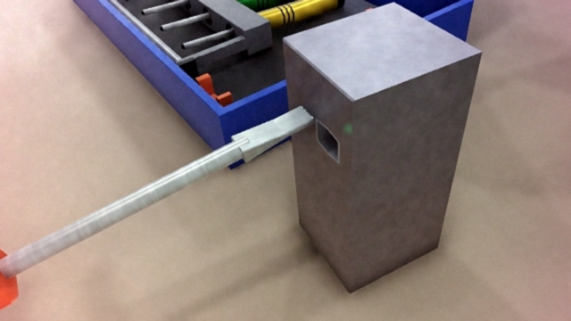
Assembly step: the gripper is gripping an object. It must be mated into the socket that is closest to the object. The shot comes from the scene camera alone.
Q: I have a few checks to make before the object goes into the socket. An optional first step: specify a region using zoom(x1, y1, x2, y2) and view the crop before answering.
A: zoom(230, 50, 370, 190)
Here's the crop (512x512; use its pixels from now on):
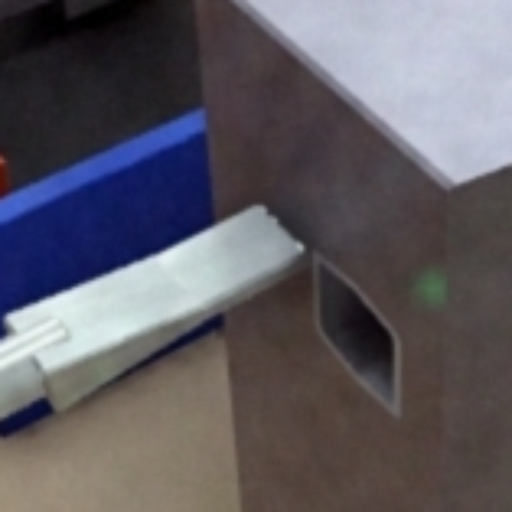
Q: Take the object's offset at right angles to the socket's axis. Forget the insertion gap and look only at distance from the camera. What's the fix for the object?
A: Move it toward the camera.
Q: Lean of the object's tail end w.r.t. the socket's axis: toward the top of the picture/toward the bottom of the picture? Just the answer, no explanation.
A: down
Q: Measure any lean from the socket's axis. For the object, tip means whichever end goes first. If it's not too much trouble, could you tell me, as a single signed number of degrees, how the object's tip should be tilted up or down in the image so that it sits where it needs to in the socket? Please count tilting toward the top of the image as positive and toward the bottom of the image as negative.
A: -6°
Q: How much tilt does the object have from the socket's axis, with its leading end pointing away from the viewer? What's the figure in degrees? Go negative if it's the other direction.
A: -4
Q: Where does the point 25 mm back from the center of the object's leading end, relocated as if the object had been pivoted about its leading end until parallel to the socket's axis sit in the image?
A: [29, 330]
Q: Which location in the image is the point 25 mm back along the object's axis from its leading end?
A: [39, 359]
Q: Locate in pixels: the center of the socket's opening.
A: [355, 333]
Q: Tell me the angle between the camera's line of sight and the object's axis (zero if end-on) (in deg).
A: 72°
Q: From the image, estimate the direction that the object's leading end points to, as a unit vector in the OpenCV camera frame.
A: [0.86, -0.46, 0.22]
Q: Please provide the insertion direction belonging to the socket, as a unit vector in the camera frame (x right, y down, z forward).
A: [0.89, -0.36, 0.29]
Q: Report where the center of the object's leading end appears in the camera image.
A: [285, 233]
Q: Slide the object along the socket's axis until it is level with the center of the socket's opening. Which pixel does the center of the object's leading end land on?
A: [292, 231]
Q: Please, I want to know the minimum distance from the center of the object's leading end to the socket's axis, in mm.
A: 11.6 mm
